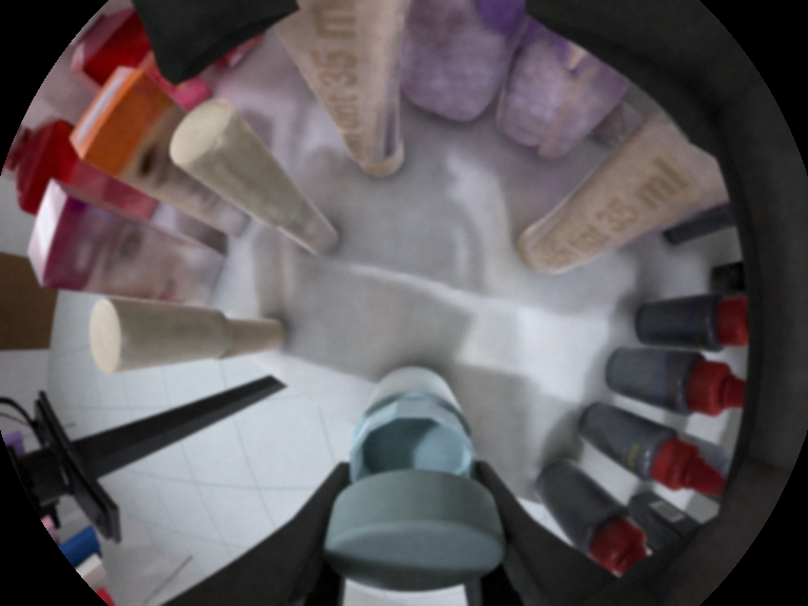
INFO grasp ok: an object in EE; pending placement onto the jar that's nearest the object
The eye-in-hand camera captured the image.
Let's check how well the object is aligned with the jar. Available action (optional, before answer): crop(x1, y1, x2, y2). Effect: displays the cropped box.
crop(210, 286, 530, 606)
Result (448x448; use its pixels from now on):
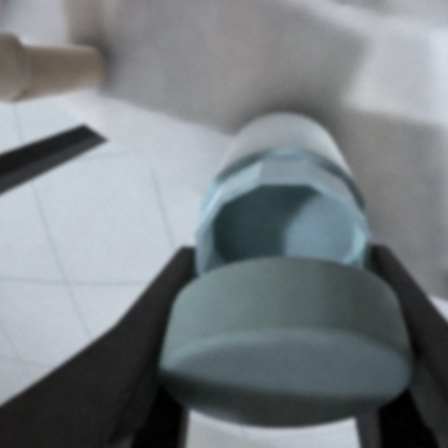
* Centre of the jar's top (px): (282, 257)
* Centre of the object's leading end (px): (285, 323)
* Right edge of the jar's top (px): (372, 253)
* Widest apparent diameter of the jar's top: 177 px
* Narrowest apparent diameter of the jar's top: 147 px
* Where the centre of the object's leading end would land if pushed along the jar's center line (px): (285, 296)
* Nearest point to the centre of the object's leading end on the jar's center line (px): (282, 282)
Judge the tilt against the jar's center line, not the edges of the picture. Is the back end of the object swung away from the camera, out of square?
Yes
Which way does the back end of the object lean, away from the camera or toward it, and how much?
Away from the camera, 18 degrees.
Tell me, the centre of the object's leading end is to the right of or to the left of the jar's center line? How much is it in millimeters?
Right, 1 mm
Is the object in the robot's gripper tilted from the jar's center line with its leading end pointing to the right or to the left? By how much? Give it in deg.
Left, 1 degree
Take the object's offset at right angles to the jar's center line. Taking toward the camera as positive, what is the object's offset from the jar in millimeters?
-10 mm
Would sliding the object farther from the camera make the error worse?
Yes
